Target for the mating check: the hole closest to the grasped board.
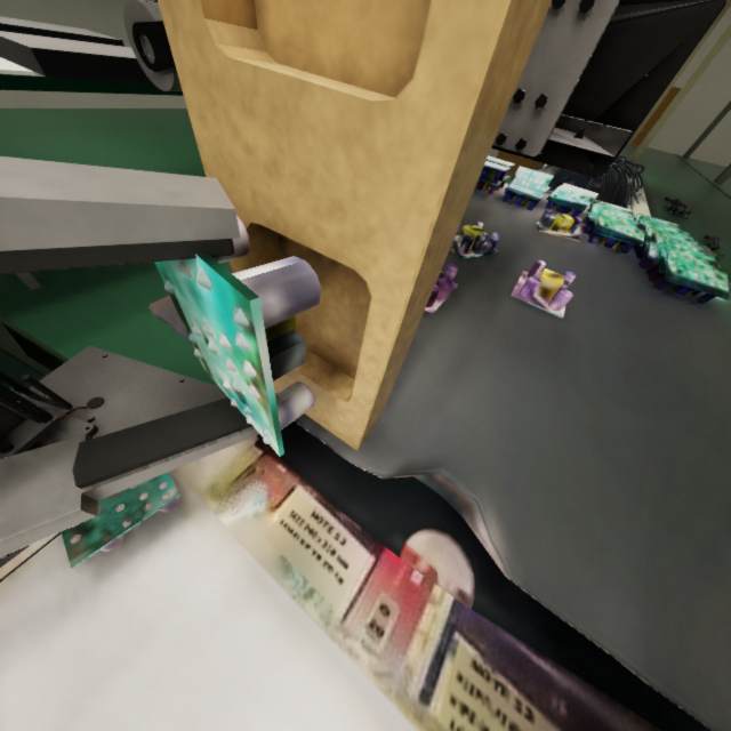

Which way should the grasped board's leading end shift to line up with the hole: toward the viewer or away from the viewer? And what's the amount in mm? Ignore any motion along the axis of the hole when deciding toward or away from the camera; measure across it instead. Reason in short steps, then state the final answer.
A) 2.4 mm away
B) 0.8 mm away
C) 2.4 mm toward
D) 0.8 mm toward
Leading end at [277, 322], hole at [306, 328]
Gap along the axis ≈ 7.6 mm
Pushed straight in, it lands at [296, 308]
Its miss has a component of 4.4 px toward the viewer
Scale that way ≈ 1.85 px/mm
Offset = 4.4 / 1.85 = 2.4 mm
So: A

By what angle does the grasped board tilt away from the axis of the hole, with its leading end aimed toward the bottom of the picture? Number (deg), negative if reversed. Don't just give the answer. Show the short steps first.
Leading end at [277, 322]
10 mm back along its center line: [242, 337]
If it were straight, that would be at [247, 342]
The difference has a component of 6.8 px toward the top of the picture
At about 4.3 px/mm, that's 6.8 / 4.3 = 1.6 mm
Its back end leans asin(1.6 / 10) = 9° that way, so its leading end points toward the bottom of the picture
So: 9

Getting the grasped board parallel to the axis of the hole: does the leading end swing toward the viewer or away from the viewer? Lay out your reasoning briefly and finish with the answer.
Leading end at [277, 322]
10 mm back along its center line: [242, 337]
If it were straight, that would be at [247, 342]
The difference has a component of 1.0 px away from the viewer
At about 1.52 px/mm, that's 1.0 / 1.52 = 0.7 mm
Its back end leans asin(0.7 / 10) = 4° that way, so its leading end points toward the viewer
So: away

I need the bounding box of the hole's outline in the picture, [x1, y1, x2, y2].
[242, 213, 374, 406]

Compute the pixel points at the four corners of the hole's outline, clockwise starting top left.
[242, 213], [374, 280], [349, 406], [270, 353]

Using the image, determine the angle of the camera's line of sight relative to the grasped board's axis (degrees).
66°

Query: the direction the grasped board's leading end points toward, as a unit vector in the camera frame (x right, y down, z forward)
[0.66, -0.48, 0.58]

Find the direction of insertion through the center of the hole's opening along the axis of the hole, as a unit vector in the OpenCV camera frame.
[0.54, -0.60, 0.59]
